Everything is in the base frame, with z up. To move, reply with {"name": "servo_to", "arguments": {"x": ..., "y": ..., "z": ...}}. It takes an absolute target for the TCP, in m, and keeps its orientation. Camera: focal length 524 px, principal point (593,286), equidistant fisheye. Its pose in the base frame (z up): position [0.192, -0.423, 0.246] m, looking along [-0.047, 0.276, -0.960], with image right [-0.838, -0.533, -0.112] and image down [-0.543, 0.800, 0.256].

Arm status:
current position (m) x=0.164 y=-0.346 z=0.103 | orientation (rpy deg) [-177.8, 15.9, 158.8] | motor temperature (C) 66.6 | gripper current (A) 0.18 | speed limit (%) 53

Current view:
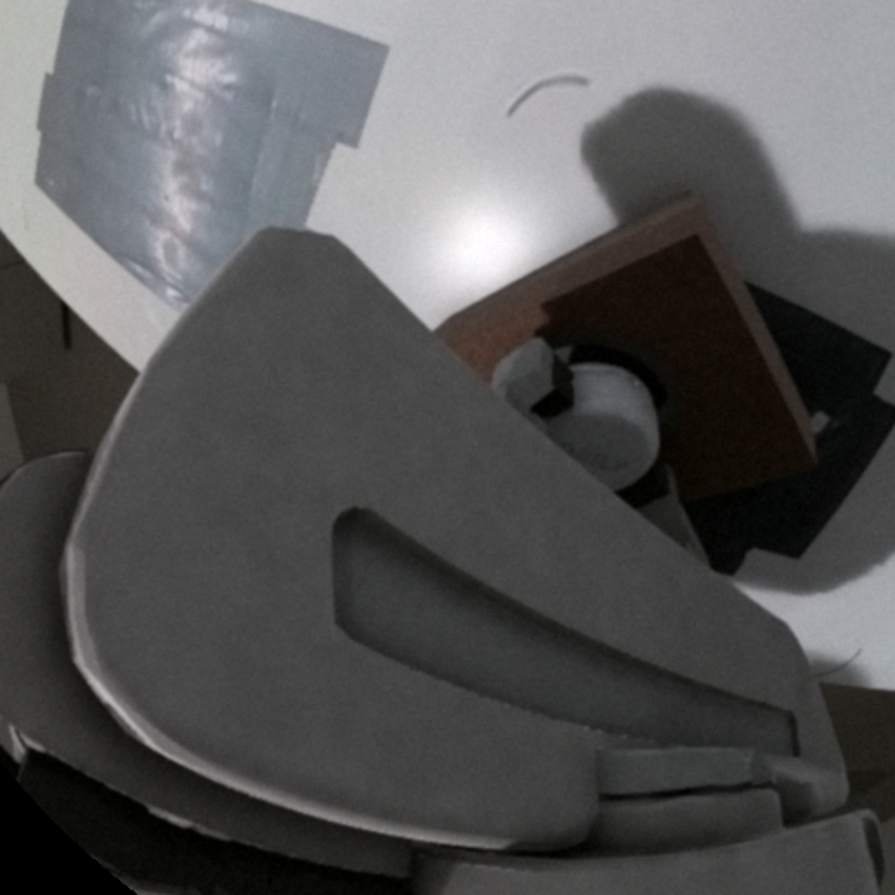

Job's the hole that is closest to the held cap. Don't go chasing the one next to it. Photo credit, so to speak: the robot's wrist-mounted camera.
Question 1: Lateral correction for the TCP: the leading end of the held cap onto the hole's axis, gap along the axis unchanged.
{"name": "servo_to", "arguments": {"x": 0.162, "y": -0.345, "z": 0.102}}
